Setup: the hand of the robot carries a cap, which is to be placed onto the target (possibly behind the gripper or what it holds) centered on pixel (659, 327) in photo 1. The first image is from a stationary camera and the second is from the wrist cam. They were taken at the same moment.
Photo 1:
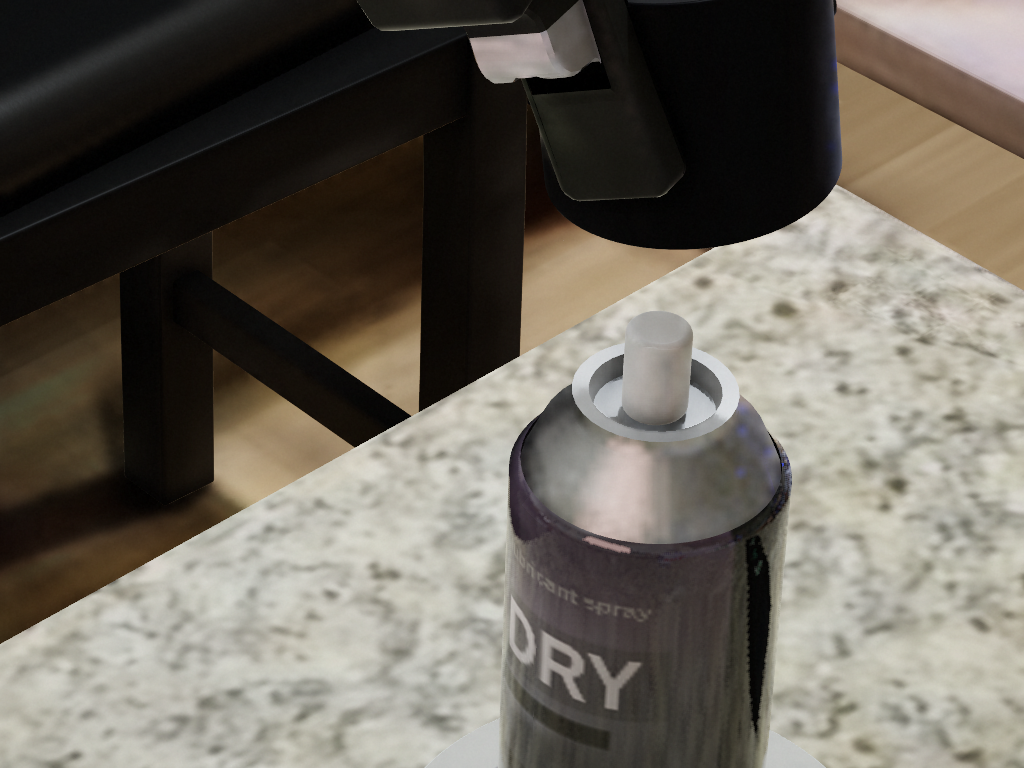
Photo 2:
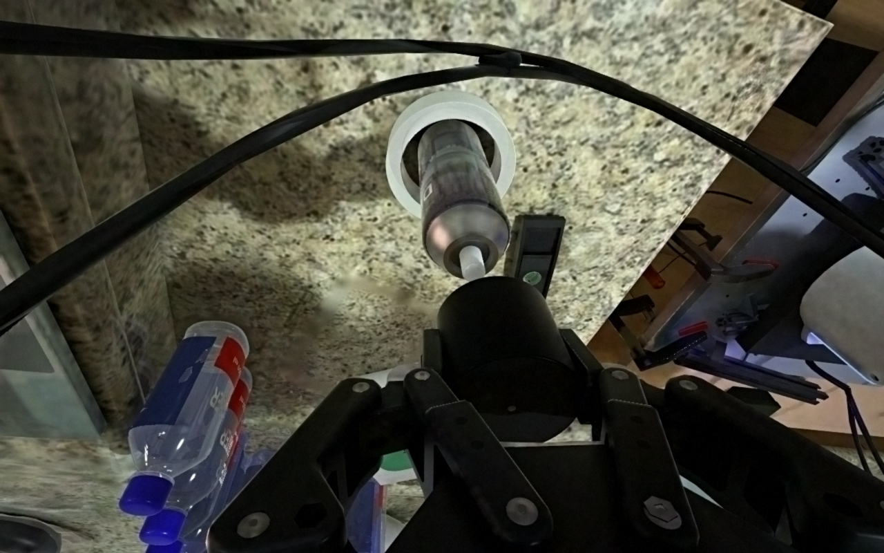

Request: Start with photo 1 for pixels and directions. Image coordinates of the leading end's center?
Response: [693, 168]

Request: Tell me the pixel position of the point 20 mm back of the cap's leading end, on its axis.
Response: [685, 68]

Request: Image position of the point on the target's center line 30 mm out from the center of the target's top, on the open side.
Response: [668, 186]

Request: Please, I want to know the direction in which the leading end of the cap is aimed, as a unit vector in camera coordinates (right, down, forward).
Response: [0.09, 0.82, 0.57]

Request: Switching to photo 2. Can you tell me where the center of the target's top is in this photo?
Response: [474, 274]

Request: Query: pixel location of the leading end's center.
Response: [492, 323]

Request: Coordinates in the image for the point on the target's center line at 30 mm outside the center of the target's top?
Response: [482, 316]

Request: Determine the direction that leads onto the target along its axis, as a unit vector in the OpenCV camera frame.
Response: [-0.07, -0.64, 0.77]

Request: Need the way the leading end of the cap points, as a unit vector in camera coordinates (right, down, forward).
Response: [-0.04, -0.54, 0.84]

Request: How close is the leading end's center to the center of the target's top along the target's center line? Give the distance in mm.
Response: 32 mm

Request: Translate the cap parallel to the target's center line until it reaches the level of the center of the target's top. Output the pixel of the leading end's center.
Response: [482, 277]

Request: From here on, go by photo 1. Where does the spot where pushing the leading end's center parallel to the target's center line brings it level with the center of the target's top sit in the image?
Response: [682, 319]

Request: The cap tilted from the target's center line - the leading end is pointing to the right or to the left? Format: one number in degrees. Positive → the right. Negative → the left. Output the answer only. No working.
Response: 7

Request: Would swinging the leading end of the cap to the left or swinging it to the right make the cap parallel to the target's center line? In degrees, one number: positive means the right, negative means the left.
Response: -7

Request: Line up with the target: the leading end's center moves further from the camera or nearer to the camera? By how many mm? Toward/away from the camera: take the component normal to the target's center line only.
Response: 3 mm nearer

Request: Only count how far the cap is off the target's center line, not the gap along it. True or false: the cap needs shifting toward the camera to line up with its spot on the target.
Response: True

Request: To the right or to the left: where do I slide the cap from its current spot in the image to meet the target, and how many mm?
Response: To the left, 4 mm

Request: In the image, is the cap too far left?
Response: No

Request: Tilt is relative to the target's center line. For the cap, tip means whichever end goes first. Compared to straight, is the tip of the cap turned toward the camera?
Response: Yes

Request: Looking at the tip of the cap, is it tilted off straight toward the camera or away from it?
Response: Toward
